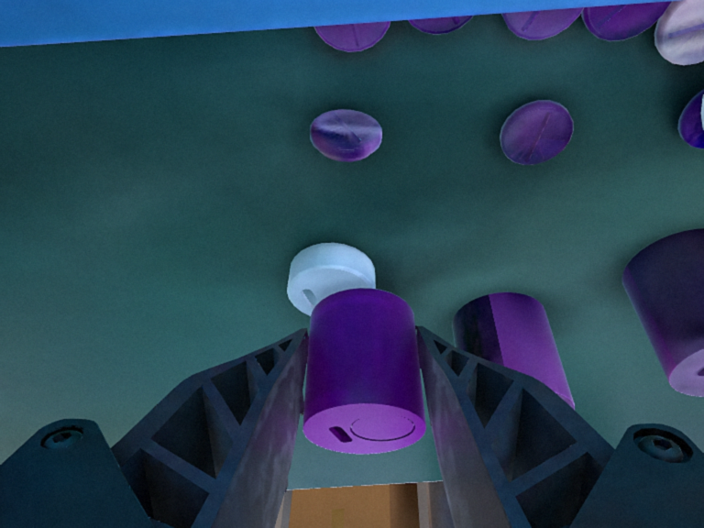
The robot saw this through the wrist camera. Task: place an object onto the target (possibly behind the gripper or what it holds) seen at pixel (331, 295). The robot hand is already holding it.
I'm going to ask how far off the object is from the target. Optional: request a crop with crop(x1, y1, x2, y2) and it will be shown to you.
crop(240, 260, 480, 500)
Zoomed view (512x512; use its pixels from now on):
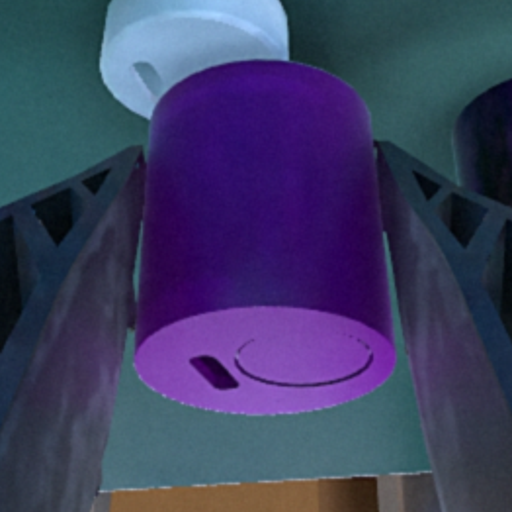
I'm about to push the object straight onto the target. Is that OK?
Not yet. Shift the object 8 mm left and 6 mm towards the camera. Then guide it straight on.
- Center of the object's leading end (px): [260, 127]
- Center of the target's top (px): [194, 74]
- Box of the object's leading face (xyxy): [150, 57, 370, 187]
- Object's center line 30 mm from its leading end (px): [264, 365]
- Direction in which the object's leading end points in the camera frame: [0.00, -0.74, 0.67]
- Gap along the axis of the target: 3 mm
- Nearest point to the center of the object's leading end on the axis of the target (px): [192, 94]
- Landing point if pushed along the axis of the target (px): [260, 108]
